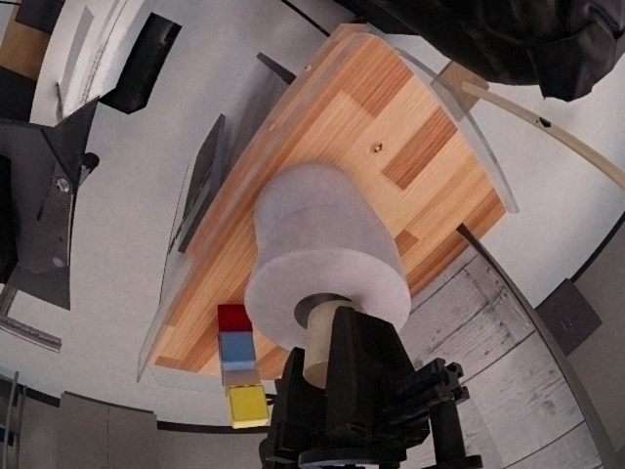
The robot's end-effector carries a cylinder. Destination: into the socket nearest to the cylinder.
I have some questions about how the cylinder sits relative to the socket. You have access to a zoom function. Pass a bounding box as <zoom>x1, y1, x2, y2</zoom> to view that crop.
<zoom>240, 230, 410, 400</zoom>
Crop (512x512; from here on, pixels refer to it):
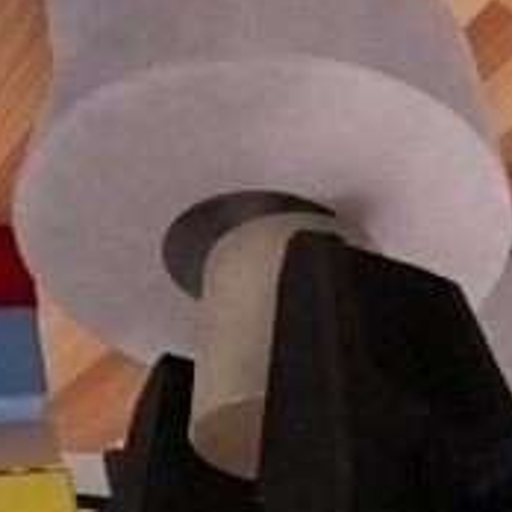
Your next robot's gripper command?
Shift the cylinder 0.54 cm to the left and 0.20 cm nearer to the camera. Then slide it straight in.
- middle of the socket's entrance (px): (260, 259)
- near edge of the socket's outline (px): (261, 190)
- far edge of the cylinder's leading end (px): (293, 323)
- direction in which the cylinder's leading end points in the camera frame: [0.06, -0.55, 0.83]
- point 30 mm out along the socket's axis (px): (251, 434)
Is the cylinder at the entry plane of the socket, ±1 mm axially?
yes
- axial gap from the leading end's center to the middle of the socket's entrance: 0.06 cm
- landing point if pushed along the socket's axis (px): (296, 268)
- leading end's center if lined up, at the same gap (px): (260, 262)
